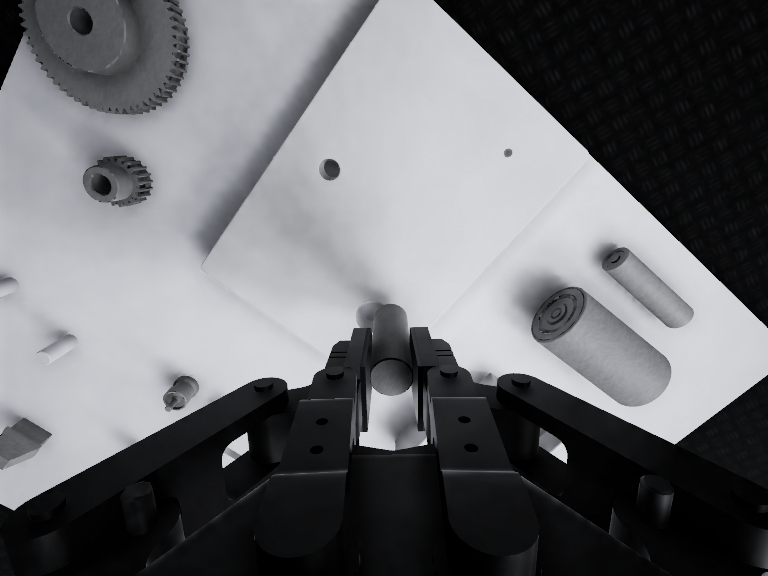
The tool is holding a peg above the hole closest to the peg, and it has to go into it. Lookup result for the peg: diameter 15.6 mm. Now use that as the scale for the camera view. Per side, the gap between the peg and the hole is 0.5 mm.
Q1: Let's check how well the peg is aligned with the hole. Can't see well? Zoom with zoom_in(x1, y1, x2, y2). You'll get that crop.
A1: zoom_in(310, 250, 470, 410)
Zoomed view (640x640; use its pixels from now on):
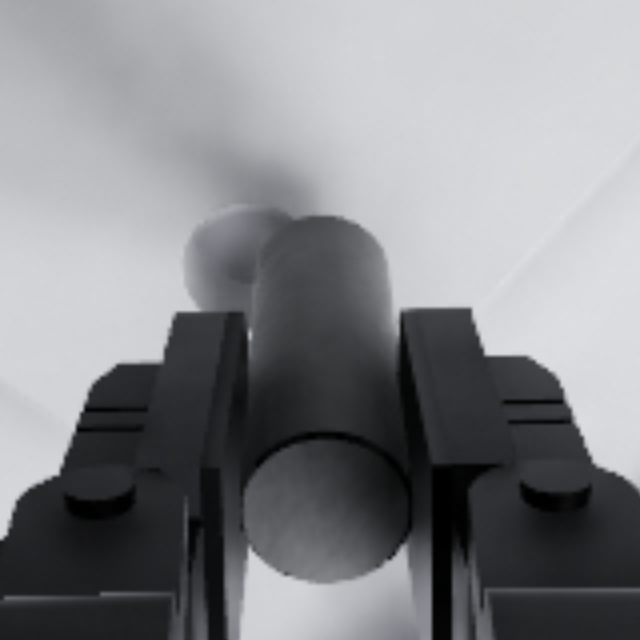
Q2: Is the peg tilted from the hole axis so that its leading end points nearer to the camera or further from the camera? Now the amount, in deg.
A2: 0°
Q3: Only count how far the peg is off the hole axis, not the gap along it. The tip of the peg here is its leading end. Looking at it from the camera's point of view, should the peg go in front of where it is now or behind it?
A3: behind
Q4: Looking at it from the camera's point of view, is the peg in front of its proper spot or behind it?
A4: front
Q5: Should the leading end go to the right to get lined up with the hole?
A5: No
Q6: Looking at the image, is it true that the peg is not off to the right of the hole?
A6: No
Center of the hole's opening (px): [250, 268]
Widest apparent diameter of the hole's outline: 137 px
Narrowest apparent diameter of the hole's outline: 124 px
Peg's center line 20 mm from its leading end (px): [323, 356]
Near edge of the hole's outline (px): [253, 204]
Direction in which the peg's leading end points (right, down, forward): [0.01, -0.35, 0.94]
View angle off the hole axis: 25°
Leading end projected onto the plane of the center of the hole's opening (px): [322, 240]
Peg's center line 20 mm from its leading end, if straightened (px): [322, 355]
